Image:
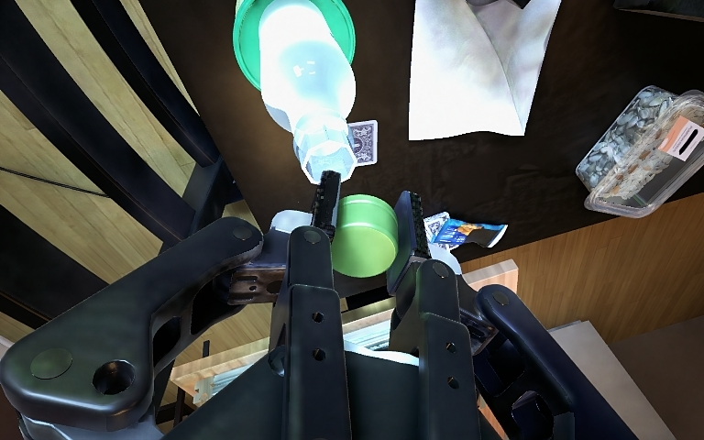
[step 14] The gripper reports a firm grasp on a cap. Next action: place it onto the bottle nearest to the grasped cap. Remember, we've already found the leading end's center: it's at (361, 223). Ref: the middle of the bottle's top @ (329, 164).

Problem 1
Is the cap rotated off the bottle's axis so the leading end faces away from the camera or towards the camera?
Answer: away
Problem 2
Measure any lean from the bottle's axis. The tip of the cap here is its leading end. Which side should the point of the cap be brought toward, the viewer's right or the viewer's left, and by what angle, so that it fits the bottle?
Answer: The viewer's left, 14°
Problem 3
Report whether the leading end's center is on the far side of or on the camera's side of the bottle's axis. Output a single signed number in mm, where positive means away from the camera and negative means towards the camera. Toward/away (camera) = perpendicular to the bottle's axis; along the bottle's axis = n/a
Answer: 14.4
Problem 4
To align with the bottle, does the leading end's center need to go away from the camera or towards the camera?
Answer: towards
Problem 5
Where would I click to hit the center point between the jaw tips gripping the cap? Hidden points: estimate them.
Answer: (363, 201)
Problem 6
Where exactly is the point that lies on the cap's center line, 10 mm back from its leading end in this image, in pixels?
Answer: (360, 241)
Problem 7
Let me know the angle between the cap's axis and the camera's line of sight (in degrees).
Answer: 41
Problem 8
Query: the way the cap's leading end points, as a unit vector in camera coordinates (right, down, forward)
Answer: [0.06, -0.65, 0.76]
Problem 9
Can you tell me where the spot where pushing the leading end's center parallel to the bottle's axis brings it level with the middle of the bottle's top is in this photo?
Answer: (350, 187)
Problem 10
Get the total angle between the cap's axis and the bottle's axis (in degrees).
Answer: 15
